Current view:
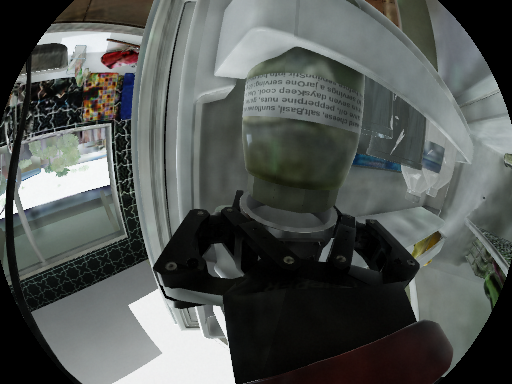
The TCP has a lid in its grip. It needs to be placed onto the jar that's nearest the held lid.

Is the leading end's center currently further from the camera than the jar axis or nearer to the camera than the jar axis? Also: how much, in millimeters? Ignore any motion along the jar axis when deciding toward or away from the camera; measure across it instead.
Hard to tell from this view: somewhere between 12 mm nearer and 2 mm nearer. A closer look or another angle would help.
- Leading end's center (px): (289, 203)
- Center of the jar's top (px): (291, 193)
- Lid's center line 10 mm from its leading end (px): (287, 215)
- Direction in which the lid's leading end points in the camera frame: [0.10, -0.92, -0.37]
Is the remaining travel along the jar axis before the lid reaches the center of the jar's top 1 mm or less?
No
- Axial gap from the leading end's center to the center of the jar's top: 6 mm
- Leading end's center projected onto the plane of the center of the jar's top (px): (291, 196)
